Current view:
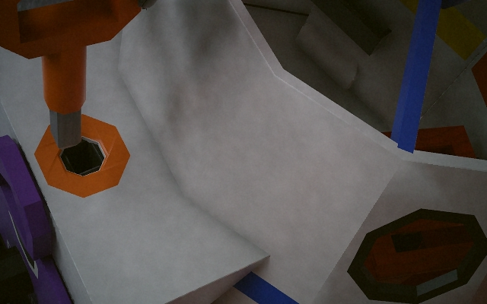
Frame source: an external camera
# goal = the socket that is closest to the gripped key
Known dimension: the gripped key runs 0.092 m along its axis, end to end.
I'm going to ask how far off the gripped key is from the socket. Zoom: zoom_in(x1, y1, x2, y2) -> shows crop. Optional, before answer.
zoom_in(0, 70, 150, 220)
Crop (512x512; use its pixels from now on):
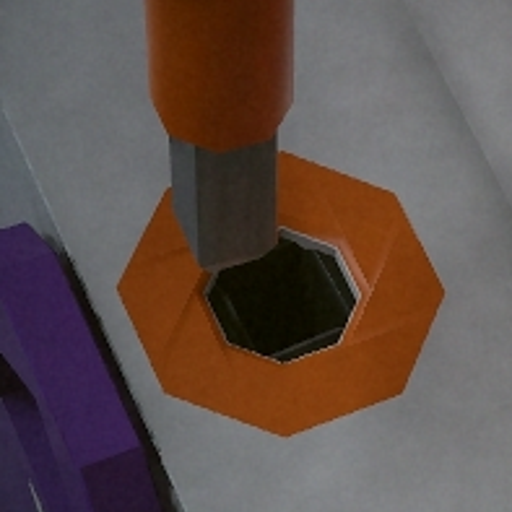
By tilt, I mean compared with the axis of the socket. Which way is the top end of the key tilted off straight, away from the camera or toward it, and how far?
Away from the camera, 9 degrees
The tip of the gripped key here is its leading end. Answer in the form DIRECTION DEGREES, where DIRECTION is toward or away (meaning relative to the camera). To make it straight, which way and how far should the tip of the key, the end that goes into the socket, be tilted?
away 9
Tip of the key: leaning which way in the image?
Right
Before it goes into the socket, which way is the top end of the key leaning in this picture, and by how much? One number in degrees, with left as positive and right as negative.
3°
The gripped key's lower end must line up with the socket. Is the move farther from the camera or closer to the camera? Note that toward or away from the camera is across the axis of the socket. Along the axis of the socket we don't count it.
farther
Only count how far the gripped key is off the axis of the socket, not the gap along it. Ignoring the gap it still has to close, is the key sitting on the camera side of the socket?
Yes
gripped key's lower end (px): [225, 245]
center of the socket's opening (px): [283, 290]
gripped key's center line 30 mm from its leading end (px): [220, 43]
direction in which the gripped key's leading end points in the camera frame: [-0.18, 0.60, 0.78]
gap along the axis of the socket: 18.2 mm
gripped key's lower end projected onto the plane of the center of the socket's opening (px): [219, 325]
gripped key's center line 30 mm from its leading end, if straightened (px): [235, 87]
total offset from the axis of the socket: 7.9 mm
